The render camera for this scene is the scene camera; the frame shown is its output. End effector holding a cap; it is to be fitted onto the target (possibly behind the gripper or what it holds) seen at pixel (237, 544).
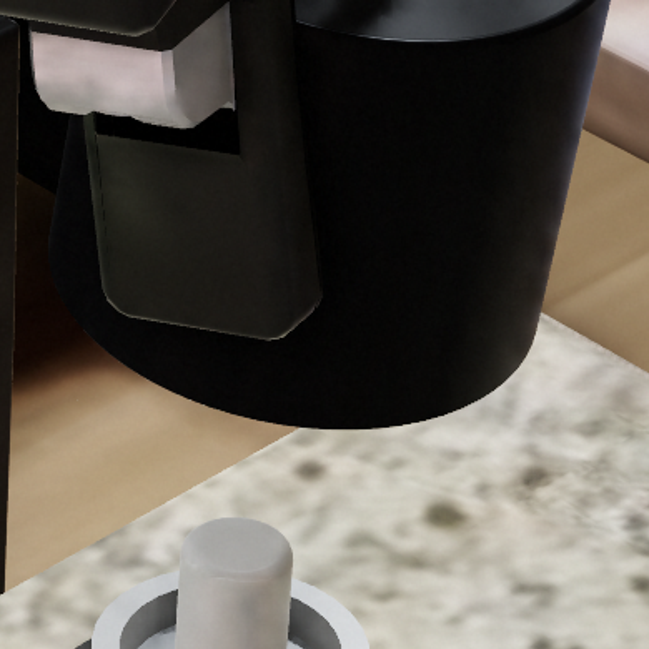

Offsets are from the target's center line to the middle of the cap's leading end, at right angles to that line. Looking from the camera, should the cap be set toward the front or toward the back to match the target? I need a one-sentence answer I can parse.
It should be set toward the front.

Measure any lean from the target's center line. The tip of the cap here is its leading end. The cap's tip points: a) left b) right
a

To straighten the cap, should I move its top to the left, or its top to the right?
Top to the left

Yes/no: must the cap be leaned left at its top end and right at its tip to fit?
yes

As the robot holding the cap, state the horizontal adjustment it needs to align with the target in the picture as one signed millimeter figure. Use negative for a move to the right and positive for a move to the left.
+4.0 mm

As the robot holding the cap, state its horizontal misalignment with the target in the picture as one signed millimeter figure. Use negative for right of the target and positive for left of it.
-4.0 mm

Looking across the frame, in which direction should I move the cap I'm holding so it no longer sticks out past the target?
To the left.
